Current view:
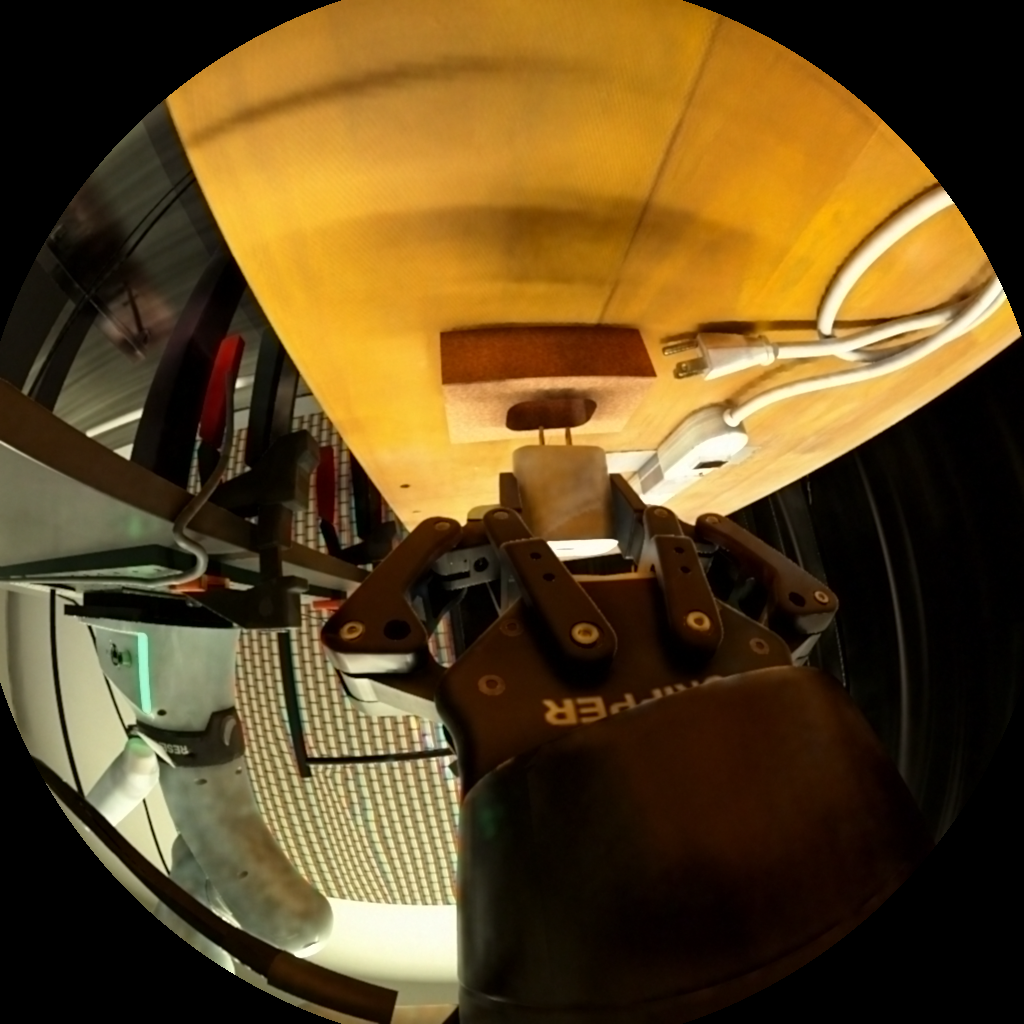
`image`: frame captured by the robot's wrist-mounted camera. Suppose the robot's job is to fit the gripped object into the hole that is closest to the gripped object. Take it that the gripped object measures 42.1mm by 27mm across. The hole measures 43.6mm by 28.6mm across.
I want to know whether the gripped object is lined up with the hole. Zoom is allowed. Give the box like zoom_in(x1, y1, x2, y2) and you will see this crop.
zoom_in(370, 320, 620, 570)
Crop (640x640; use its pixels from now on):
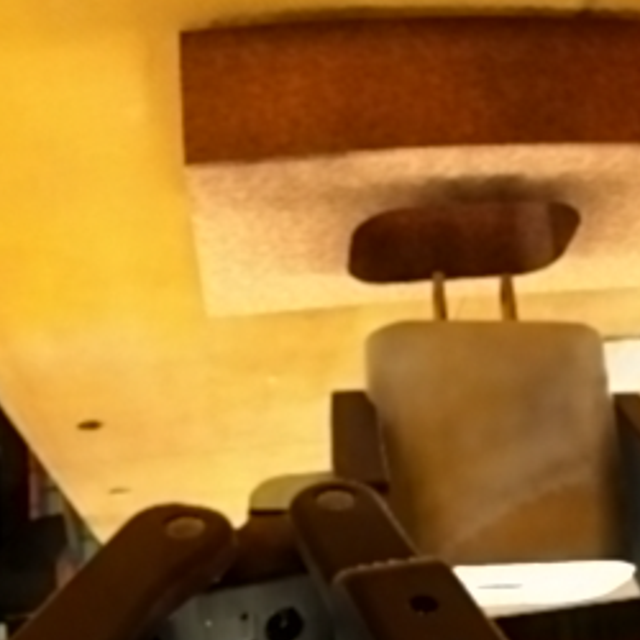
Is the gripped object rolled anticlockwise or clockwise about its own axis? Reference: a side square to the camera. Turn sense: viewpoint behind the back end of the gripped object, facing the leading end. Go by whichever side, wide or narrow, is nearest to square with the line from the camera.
Clockwise
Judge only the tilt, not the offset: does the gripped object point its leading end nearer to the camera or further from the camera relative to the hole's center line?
Further
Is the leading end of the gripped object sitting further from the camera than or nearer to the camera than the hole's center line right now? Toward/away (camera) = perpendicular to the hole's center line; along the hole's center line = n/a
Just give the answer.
Nearer
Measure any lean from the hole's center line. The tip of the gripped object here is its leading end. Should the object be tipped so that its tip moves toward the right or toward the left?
Its tip should move toward the left.
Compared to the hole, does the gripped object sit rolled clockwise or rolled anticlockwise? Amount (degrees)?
0 degrees
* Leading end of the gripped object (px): [471, 277]
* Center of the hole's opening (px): [463, 245]
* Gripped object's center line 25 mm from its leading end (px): [484, 401]
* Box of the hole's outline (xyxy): [347, 201, 581, 285]
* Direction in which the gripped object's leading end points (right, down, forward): [-0.04, -0.95, 0.31]
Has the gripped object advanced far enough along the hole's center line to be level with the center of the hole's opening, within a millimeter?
No
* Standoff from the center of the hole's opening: 7.9 mm
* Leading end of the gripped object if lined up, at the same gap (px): [470, 281]
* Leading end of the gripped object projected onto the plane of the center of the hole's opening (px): [463, 240]
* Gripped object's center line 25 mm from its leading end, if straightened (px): [495, 403]
